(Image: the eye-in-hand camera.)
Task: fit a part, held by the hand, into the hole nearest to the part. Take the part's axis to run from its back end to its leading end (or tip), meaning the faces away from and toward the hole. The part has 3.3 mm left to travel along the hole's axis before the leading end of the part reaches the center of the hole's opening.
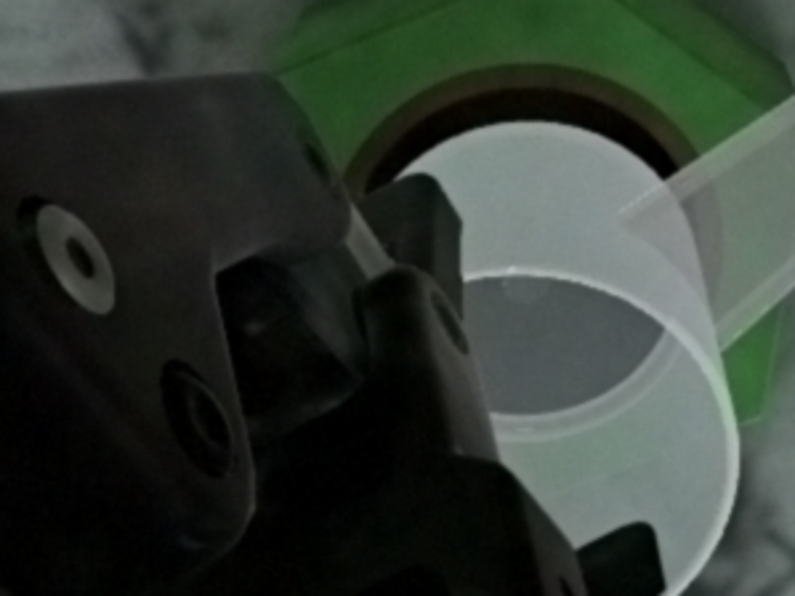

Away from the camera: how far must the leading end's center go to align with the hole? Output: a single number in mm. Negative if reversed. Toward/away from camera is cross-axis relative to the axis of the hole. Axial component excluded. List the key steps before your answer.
Leading end at (526, 280), hole at (524, 256)
Gap along the axis ≈ 3.3 mm
Pushed straight in, it lands at (527, 269)
Its miss has a component of 12.9 px away from the camera
Scale that way ≈ 6.94 px/mm
Offset = 12.9 / 6.94 = 1.9 mm
=> -1.9

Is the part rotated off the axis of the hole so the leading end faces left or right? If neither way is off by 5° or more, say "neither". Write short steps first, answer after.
Leading end at (526, 280)
30 mm back along its center line: (519, 390)
If it were straight, that would be at (516, 391)
The difference has a component of 2.8 px right
At about 8.89 px/mm, that's 2.8 / 8.89 = 0.3 mm
Its back end leans asin(0.3 / 30) = 1° that way, so its leading end points left
=> neither

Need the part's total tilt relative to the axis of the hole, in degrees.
1°
